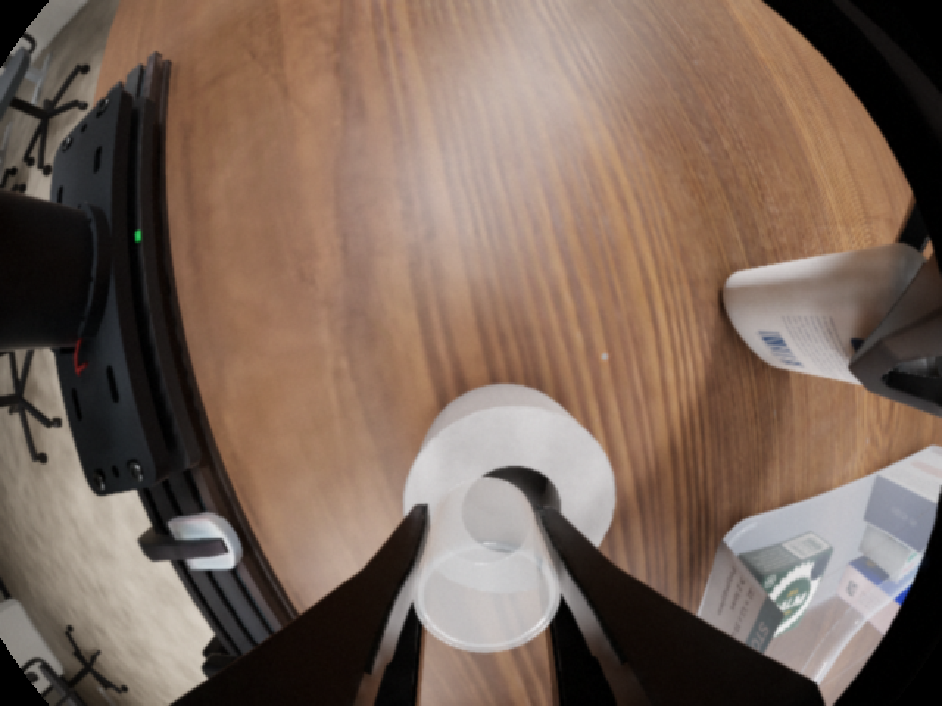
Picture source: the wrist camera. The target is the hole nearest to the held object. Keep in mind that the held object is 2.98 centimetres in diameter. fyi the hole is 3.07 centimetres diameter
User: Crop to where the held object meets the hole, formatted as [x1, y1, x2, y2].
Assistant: [350, 430, 590, 670]
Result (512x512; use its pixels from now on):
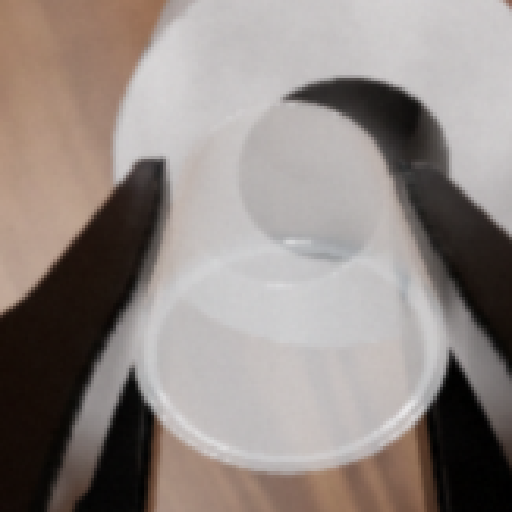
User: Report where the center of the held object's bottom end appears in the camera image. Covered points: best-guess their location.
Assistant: (284, 198)
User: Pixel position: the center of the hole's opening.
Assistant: (344, 174)
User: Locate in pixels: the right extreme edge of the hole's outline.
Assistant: (450, 160)
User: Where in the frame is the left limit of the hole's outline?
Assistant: (238, 185)
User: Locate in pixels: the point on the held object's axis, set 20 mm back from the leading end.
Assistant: (287, 264)
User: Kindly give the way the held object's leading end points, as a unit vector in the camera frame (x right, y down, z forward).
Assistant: [0.02, 0.03, 1.00]
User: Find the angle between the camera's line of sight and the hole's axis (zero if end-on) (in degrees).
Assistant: 28
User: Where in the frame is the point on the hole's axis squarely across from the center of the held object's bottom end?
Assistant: (347, 186)
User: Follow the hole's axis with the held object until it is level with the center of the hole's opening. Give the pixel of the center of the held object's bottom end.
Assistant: (284, 186)
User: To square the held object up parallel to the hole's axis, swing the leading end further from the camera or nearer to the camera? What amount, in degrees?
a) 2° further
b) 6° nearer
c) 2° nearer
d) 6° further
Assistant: b
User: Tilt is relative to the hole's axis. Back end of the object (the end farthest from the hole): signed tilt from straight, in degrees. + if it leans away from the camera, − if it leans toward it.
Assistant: -6°
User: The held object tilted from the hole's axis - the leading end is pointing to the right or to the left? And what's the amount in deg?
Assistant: 1° left
